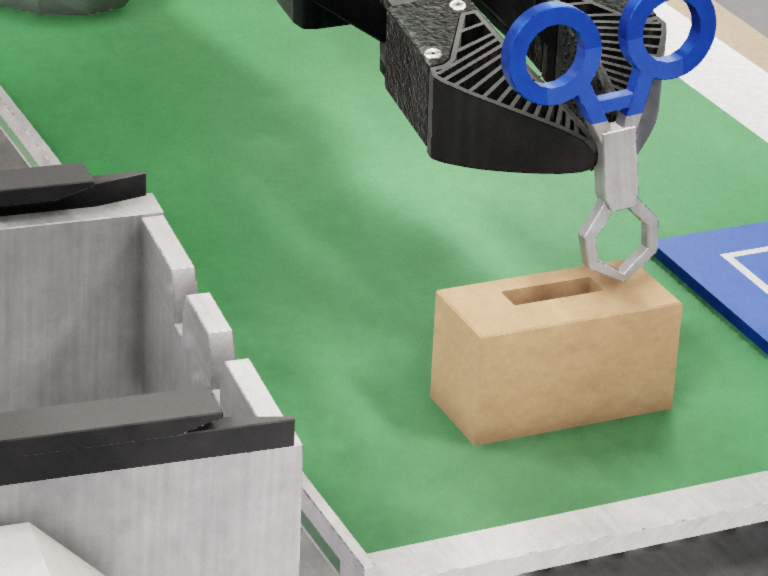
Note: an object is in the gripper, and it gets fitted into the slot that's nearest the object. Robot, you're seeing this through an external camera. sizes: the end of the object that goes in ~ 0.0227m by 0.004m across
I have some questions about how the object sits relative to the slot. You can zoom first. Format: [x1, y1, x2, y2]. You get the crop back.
[360, 10, 720, 370]
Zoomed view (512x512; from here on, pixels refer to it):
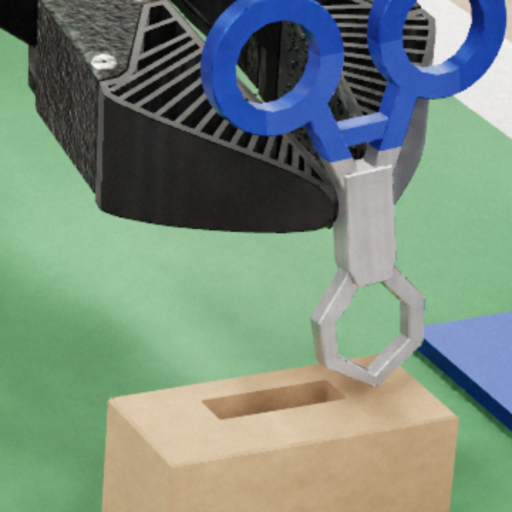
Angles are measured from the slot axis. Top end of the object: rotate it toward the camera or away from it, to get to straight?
Toward
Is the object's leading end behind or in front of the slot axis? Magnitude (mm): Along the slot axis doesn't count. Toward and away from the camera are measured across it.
behind, 3 mm
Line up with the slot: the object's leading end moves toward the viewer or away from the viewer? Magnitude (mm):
toward, 3 mm
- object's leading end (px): (371, 383)
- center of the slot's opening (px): (273, 399)
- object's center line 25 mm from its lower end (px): (365, 263)
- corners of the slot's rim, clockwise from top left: (199, 400), (326, 379), (347, 398), (219, 420)
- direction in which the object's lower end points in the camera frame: [0.08, 0.91, 0.41]
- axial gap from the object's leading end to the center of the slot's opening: 4 mm
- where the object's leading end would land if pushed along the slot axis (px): (369, 400)
